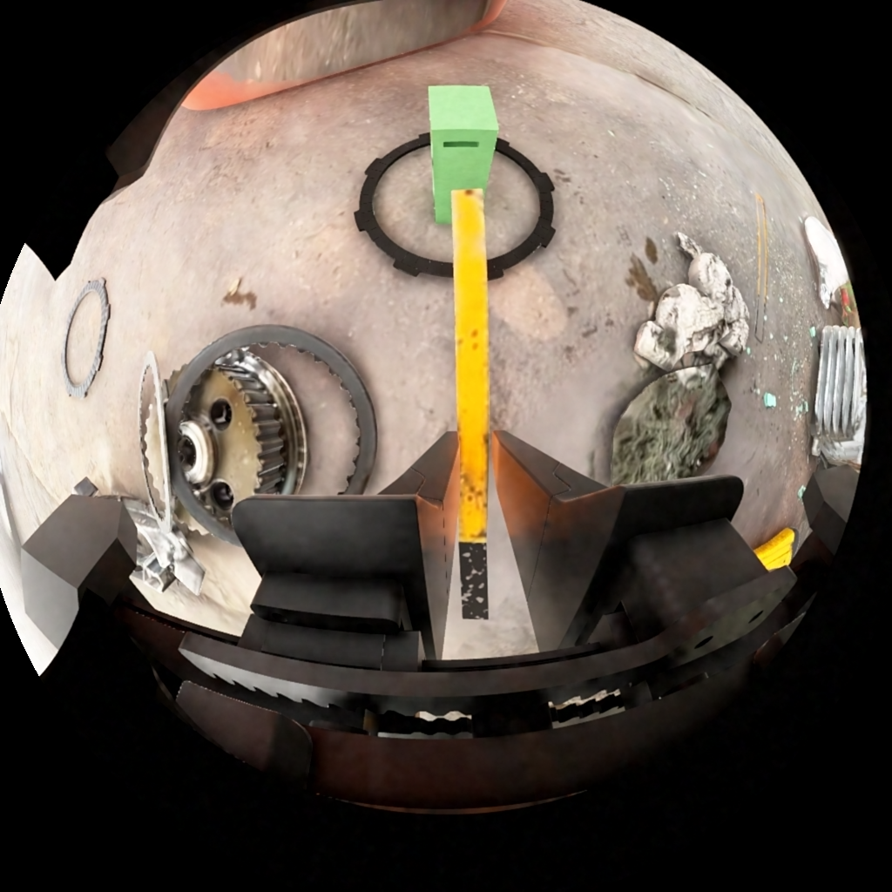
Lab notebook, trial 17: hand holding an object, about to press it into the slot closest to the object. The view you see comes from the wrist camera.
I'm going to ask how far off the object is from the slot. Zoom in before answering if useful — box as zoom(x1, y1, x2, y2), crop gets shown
zoom(390, 110, 570, 290)
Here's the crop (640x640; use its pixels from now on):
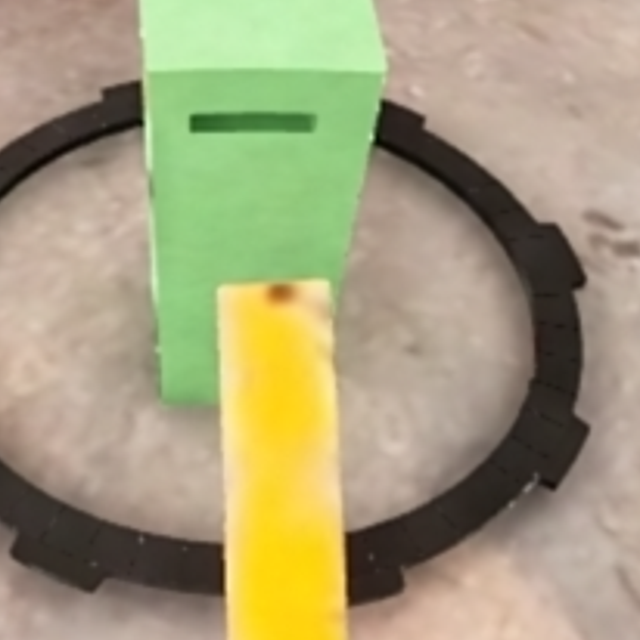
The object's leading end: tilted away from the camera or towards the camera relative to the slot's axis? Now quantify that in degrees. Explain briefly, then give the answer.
If it were straight, the object would be seen about 53° from end-on
It's seen about 57° from end-on
Its back end leans 57 - 53 = 4° away from the camera, so its leading end points towards the camera
=> towards, 4 degrees
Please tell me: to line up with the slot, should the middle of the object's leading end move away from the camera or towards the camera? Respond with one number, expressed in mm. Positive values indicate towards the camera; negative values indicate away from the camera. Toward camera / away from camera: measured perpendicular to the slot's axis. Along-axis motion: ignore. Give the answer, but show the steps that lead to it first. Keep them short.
Leading end at (273, 283), slot at (252, 122)
Gap along the axis ≈ 24.2 mm
Pushed straight in, it lands at (256, 135)
Its miss has a component of 13.5 px away from the camera
Scale that way ≈ 5.55 px/mm
Offset = 13.5 / 5.55 = 2.4 mm
=> 2.4
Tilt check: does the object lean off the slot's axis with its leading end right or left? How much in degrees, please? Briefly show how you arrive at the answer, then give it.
Leading end at (273, 283)
30 mm back along its center line: (286, 529)
If it were straight, that would be at (297, 519)
The difference has a component of 11.9 px left
At about 10.36 px/mm, that's 11.9 / 10.36 = 1.1 mm
Its back end leans asin(1.1 / 30) = 2° that way, so its leading end points right
=> right, 2 degrees
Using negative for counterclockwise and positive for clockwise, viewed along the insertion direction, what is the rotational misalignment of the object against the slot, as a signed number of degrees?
-9°
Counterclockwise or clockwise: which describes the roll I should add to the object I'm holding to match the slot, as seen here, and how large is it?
Clockwise, 9°.
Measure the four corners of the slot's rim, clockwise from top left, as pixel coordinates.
(188, 113), (318, 113), (315, 133), (188, 133)
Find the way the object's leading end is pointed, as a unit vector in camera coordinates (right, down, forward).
[-0.03, -0.97, -0.22]
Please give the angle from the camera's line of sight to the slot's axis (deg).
44 degrees
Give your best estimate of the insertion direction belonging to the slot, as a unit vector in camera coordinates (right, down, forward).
[-0.06, -0.99, -0.13]
